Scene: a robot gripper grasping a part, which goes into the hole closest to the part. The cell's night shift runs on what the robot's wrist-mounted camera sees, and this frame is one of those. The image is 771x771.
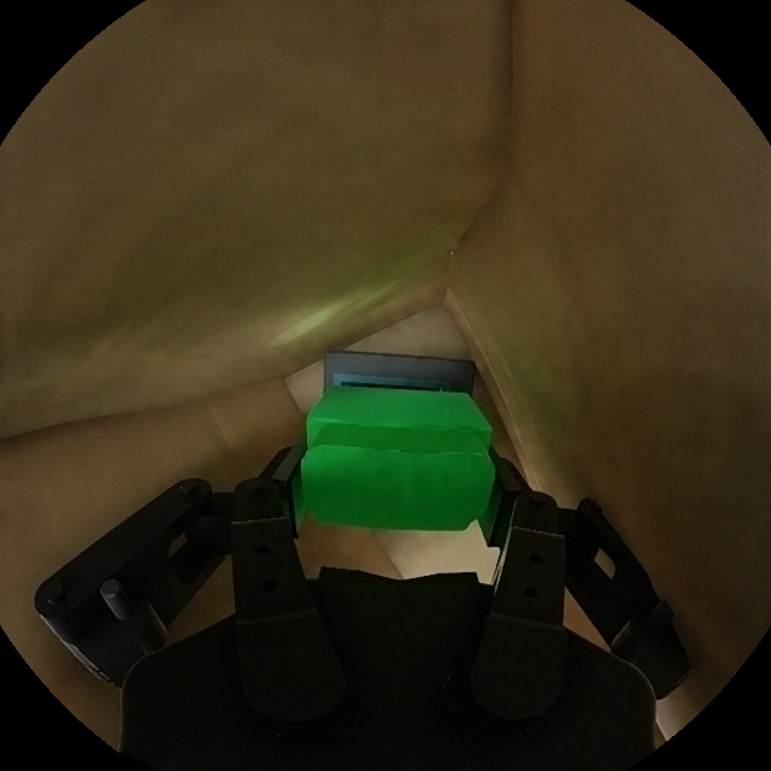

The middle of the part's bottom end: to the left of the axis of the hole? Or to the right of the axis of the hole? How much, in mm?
Right, 6.4 mm
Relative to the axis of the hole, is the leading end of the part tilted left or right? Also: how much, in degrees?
Left, 7°
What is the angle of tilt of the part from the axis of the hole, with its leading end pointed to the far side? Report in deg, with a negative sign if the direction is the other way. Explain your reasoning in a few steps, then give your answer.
Leading end at (395, 449)
50 mm back along its center line: (394, 519)
If it were straight, that would be at (381, 499)
The difference has a component of 17.2 px to the far side
At about 2.68 px/mm, that's 17.2 / 2.68 = 6.4 mm
Its back end leans asin(6.4 / 50) = 7° that way, so its leading end points to the near side
Answer: -7
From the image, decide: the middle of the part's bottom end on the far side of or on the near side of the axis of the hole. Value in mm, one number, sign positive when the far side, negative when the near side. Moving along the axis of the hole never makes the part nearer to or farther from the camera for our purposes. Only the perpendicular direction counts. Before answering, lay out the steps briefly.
Leading end at (395, 449), hole at (387, 432)
Gap along the axis ≈ 48.2 mm
Pushed straight in, it lands at (401, 424)
Its miss has a component of 12.0 px to the near side
Scale that way ≈ 1.57 px/mm
Offset = 12.0 / 1.57 = 7.6 mm
Answer: -7.6
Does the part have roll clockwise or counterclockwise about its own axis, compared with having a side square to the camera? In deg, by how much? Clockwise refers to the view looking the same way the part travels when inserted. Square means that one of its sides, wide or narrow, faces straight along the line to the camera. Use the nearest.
Clockwise, 3°
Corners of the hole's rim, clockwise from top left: (341, 381), (442, 388), (432, 480), (338, 470)
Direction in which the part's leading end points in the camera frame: [0.03, -0.28, 0.96]
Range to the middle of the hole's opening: 19.4 cm
